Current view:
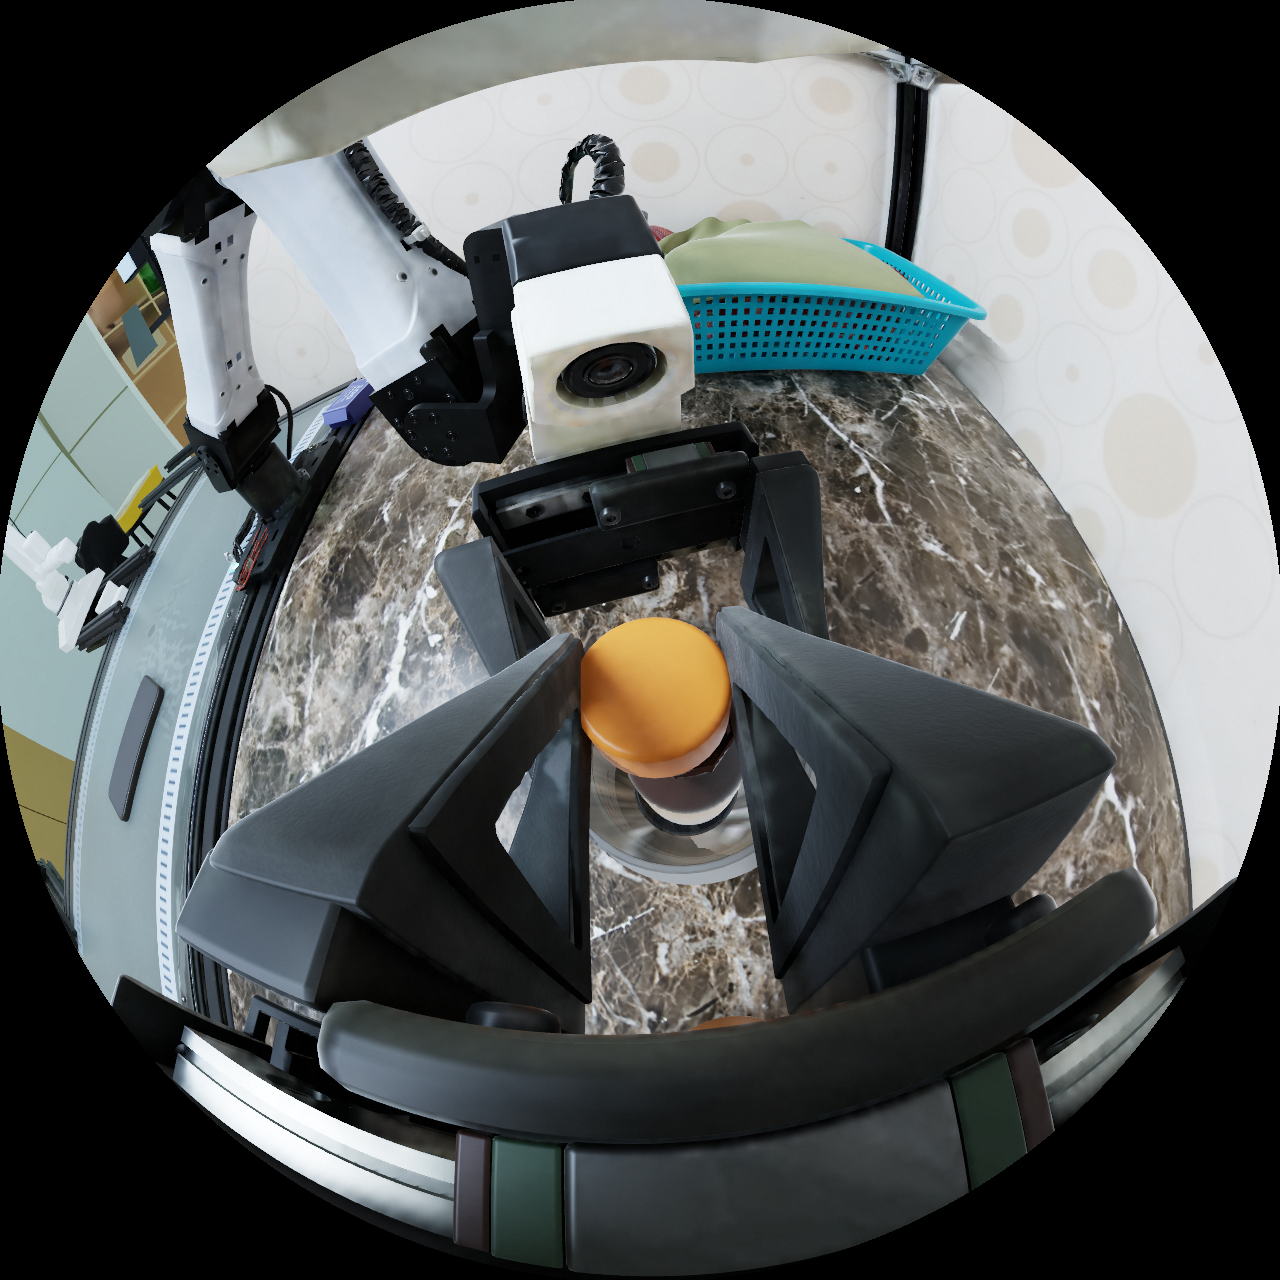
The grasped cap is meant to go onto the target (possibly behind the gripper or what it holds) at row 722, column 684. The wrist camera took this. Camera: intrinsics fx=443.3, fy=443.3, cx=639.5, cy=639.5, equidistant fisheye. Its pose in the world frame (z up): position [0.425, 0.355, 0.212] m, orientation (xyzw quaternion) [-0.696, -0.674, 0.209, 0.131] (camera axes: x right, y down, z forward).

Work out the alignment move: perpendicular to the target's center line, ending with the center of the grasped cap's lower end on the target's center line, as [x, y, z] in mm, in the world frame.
[-1.4, 5.9, 0.0]
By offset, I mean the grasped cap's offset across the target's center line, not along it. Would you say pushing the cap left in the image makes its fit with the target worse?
Yes
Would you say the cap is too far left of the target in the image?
Yes
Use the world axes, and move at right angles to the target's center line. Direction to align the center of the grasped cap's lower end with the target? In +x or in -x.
-x
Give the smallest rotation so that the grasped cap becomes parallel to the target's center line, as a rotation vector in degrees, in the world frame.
[-1, 4, 0]
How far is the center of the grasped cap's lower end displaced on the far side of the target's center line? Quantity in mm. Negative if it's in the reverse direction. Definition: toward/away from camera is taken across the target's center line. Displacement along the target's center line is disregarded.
-1
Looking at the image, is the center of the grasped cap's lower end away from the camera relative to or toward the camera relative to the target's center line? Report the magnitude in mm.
toward, 1 mm
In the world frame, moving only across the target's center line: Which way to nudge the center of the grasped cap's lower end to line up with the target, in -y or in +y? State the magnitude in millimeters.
+y, 6 mm
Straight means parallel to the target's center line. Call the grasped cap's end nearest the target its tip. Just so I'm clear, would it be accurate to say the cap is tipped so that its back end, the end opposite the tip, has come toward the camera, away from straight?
No
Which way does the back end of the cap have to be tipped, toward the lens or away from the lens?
Toward the lens
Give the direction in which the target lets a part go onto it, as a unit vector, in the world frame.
[0.00, 0.00, -1.00]
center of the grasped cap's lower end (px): [657, 708]
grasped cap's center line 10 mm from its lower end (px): [652, 689]
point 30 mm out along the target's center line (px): [681, 678]
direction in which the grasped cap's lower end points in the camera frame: [0.14, 0.52, 0.84]
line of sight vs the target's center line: 17°
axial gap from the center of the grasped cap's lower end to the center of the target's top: 16 mm
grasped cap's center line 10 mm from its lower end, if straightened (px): [653, 692]
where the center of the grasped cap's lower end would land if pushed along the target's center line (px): [662, 728]
